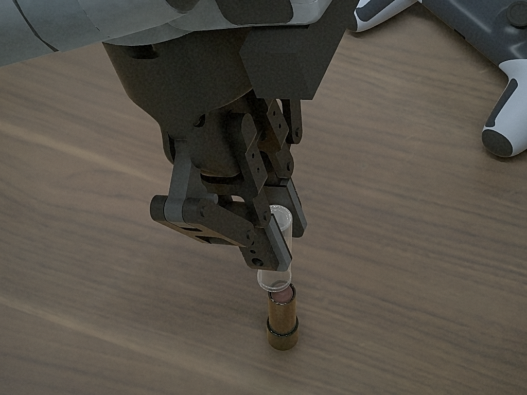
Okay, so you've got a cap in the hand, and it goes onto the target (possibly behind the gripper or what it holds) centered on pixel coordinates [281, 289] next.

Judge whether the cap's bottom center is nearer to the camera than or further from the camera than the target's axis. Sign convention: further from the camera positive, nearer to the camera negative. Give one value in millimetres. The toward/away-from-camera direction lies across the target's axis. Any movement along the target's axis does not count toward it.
5.7

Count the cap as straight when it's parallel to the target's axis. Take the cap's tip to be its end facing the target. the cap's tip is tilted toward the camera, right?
yes

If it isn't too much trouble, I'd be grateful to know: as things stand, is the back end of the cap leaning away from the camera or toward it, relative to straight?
Away

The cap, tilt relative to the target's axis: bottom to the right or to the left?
Left

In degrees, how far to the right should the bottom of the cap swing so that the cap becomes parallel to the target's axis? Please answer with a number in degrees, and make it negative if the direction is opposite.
2

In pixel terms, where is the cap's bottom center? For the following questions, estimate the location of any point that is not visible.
(274, 278)

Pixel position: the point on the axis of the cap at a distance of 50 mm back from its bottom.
(275, 220)

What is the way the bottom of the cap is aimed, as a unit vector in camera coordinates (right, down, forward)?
[-0.01, 0.63, 0.78]

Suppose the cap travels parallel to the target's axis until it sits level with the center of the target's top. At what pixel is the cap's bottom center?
(274, 280)
